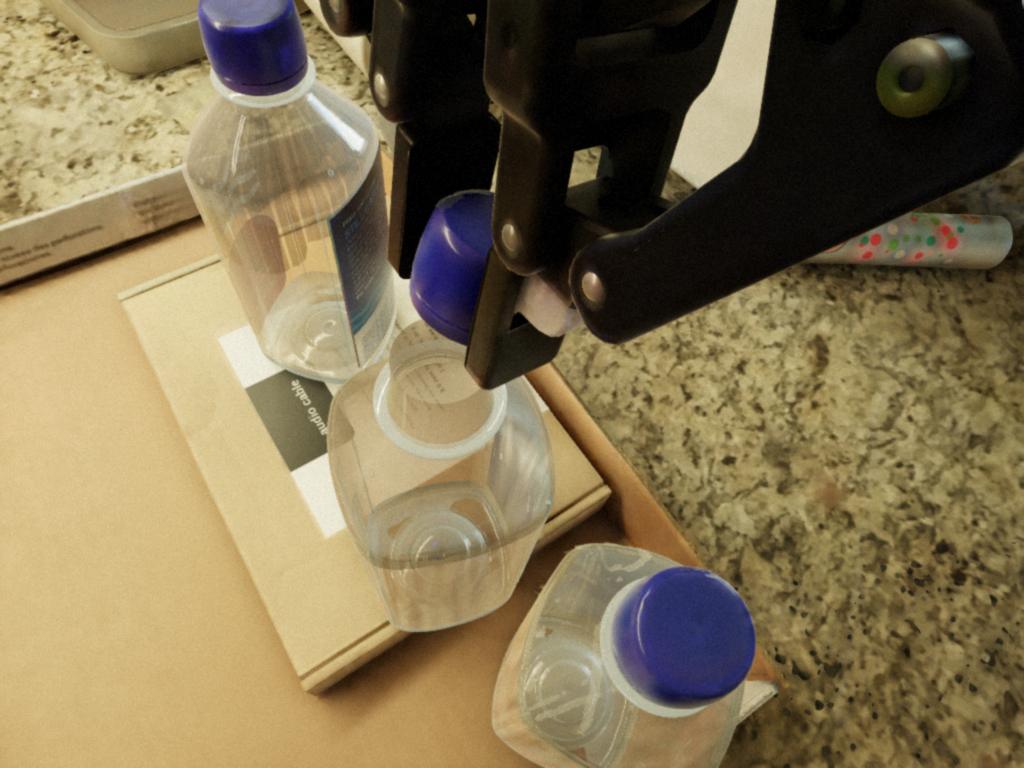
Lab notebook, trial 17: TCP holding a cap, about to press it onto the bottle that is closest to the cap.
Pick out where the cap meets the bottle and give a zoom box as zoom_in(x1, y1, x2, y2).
zoom_in(280, 170, 590, 480)
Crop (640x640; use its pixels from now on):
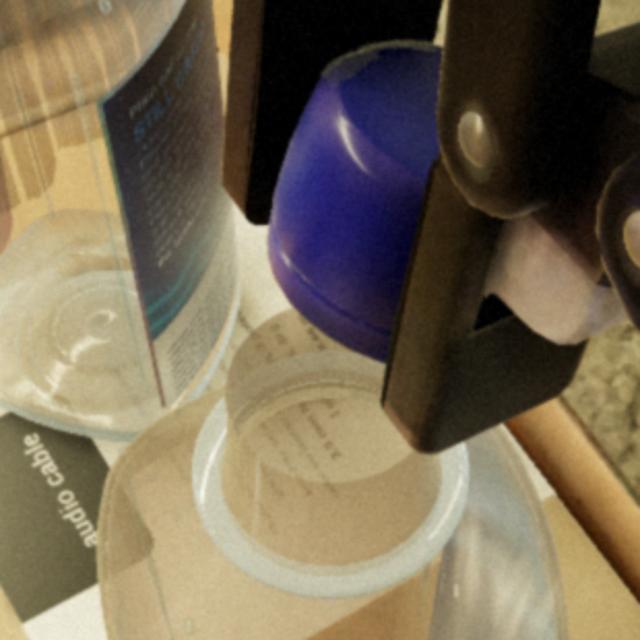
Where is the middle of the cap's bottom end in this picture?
(396, 277)
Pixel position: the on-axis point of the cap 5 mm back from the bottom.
(410, 243)
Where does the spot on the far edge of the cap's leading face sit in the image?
(390, 194)
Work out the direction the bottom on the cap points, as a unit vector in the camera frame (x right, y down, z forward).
[-0.33, 0.65, 0.68]
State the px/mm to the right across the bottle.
9.2
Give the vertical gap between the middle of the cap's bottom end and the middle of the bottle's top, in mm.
5.1 mm
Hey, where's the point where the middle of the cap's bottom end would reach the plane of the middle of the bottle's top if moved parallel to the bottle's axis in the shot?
(394, 304)
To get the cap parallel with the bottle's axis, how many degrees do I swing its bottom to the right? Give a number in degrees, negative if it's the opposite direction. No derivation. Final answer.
14
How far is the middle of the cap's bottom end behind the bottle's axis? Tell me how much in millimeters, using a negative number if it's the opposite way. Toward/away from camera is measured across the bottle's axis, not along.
11.5
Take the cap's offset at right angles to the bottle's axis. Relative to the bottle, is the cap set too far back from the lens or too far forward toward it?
Too far back from the lens, 11.5 mm.
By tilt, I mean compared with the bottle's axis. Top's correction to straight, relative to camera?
14° toward the camera.
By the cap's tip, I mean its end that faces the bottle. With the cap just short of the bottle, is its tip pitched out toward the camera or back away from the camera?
Out toward the camera
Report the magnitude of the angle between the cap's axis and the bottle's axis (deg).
20 degrees
